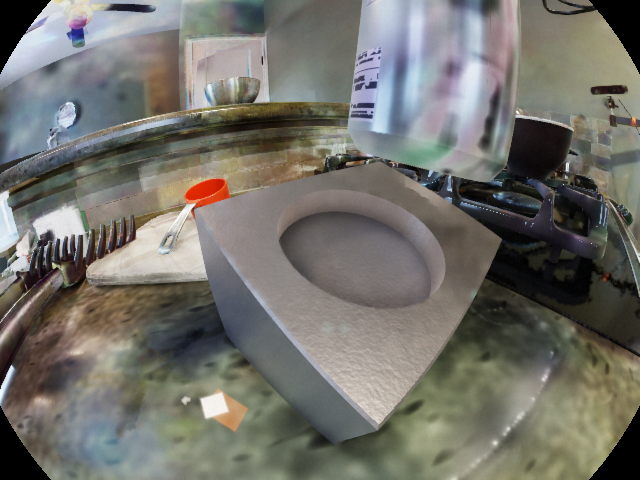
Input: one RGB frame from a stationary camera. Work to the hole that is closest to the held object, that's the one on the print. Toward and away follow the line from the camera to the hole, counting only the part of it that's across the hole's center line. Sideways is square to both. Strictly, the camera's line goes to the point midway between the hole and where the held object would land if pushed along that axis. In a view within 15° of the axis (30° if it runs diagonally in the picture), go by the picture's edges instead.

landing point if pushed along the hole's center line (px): [402, 215]
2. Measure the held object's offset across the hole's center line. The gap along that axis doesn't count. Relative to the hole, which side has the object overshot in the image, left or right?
Right
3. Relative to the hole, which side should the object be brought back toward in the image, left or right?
Left
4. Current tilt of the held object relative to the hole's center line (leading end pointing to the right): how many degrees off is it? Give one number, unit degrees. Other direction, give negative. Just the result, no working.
9
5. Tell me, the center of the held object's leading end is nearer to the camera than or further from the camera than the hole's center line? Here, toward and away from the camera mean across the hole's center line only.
further
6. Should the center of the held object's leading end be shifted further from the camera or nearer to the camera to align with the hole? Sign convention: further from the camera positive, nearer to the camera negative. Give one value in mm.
-21
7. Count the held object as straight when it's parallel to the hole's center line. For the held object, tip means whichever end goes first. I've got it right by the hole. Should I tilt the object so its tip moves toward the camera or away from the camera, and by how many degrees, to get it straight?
Tip away from the camera, 11°
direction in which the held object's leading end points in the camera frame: [-0.11, 0.89, 0.44]
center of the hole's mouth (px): [366, 234]
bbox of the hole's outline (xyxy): [278, 189, 444, 308]
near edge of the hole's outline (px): [334, 296]
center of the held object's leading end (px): [423, 162]
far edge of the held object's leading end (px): [424, 158]
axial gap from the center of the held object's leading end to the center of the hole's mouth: 24 mm
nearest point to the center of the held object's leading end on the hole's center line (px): [389, 169]
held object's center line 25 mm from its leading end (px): [435, 94]
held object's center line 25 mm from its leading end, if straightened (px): [446, 96]
